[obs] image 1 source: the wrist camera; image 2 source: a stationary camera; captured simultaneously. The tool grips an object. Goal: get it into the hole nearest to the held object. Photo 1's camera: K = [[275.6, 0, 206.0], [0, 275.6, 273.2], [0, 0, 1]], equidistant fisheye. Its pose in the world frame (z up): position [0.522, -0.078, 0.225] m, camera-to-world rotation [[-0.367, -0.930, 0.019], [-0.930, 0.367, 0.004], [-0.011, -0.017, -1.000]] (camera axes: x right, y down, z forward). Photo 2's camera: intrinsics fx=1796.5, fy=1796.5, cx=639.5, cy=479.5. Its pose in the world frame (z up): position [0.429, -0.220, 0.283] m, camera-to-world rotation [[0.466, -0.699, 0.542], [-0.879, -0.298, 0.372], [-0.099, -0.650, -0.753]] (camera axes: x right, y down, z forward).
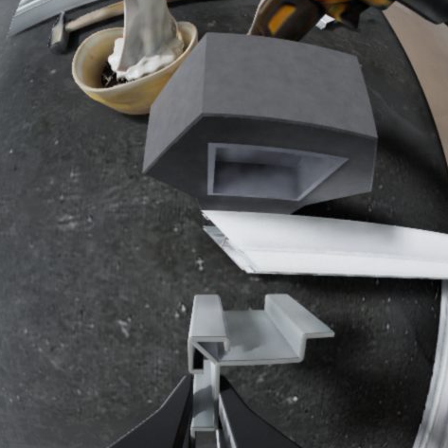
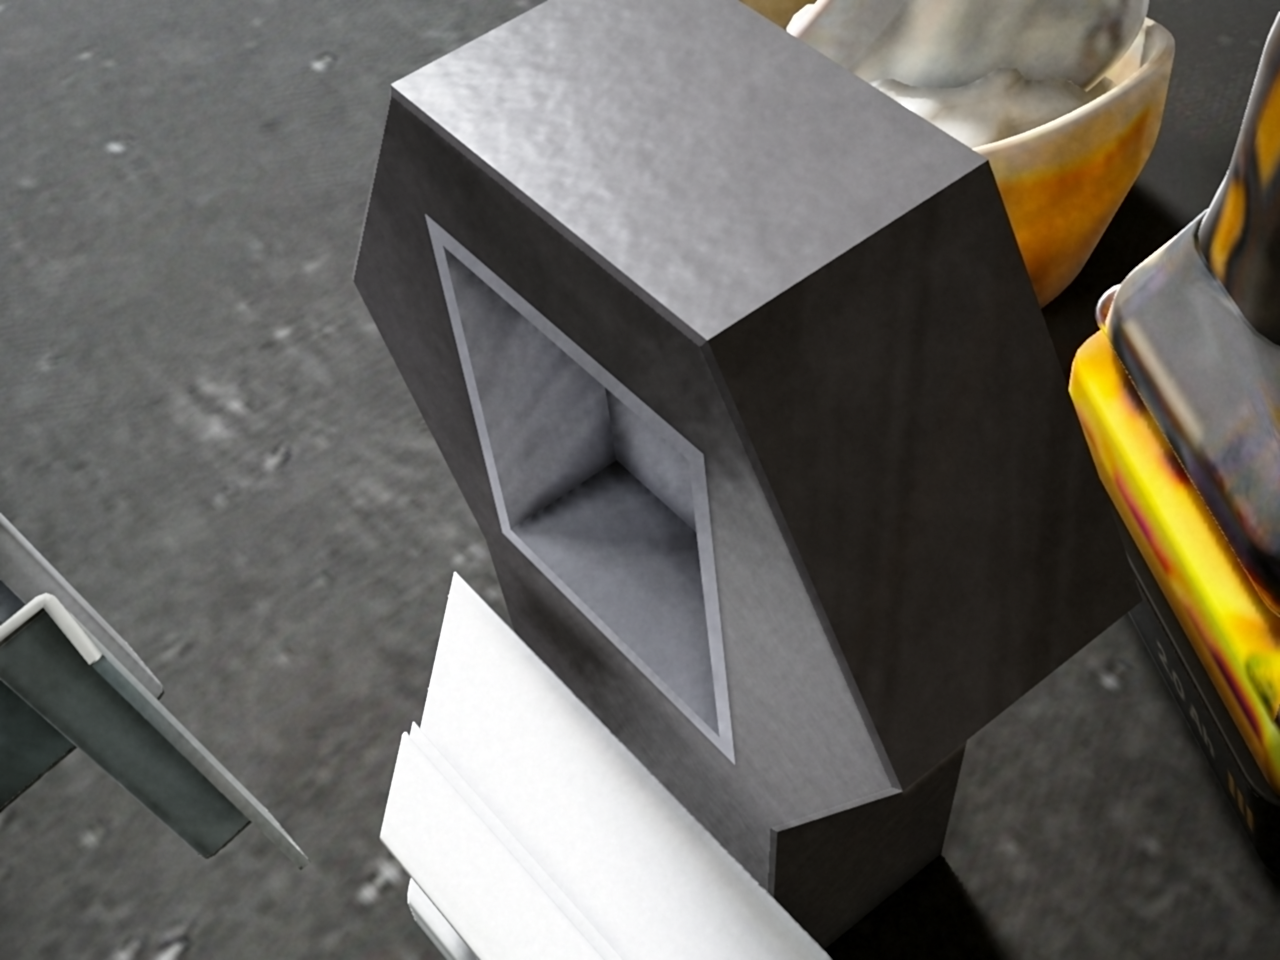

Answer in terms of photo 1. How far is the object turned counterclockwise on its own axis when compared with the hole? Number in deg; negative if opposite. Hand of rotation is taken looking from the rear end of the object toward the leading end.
-1
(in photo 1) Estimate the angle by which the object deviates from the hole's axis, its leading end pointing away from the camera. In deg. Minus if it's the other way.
-10
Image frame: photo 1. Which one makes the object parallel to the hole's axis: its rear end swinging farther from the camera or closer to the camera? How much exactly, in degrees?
closer, 10 deg
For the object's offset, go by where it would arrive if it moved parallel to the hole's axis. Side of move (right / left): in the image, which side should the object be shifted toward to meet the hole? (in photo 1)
Right
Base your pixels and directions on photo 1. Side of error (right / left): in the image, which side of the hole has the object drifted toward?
Left
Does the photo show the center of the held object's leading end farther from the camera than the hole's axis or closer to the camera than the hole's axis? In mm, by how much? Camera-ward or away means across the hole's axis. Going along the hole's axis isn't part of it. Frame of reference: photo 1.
closer, 18.0 mm
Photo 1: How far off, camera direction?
18.0 mm too close to the camera.
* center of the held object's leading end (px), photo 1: (250, 310)
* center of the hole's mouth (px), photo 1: (265, 178)
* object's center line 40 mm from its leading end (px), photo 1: (246, 392)
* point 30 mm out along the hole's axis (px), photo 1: (265, 237)
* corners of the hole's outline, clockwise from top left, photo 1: (215, 147), (339, 160), (296, 199), (212, 193)
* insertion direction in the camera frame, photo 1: [0.04, -1.00, 0.02]
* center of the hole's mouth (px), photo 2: (586, 500)
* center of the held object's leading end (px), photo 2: (114, 644)
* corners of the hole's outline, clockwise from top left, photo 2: (442, 245), (688, 460), (719, 737), (510, 529)
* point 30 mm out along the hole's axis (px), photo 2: (405, 619)
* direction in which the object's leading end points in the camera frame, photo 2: [0.73, -0.64, 0.23]
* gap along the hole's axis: 62.9 mm
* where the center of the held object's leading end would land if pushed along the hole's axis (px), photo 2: (531, 382)
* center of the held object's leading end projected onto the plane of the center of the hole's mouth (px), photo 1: (253, 163)
